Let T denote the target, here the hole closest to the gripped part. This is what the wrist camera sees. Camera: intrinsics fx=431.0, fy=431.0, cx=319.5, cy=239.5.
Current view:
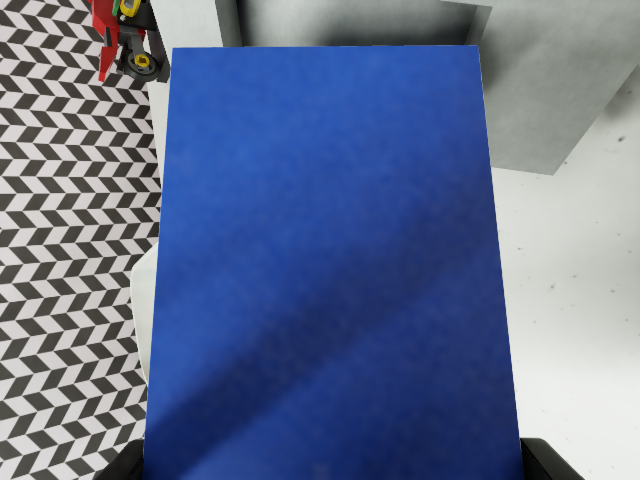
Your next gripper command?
Tilt the gripped part's back end 12 degrees to the left and 18 degrees toward the viewer, pivoting on its leading end. Move the gripped part 3.3 mm to the right. Then push it straight in.
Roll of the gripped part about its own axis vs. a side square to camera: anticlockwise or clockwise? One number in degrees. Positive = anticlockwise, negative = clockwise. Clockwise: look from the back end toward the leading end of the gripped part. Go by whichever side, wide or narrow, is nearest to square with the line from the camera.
-1
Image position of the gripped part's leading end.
[324, 97]
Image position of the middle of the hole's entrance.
[342, 67]
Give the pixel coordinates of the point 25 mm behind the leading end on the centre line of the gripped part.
[325, 177]
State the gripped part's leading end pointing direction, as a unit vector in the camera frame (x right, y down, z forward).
[-0.01, -0.98, 0.22]
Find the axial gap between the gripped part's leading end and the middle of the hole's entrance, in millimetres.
14.8
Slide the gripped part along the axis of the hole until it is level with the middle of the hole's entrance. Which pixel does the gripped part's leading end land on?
[331, 65]
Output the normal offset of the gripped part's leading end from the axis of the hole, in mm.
3.3
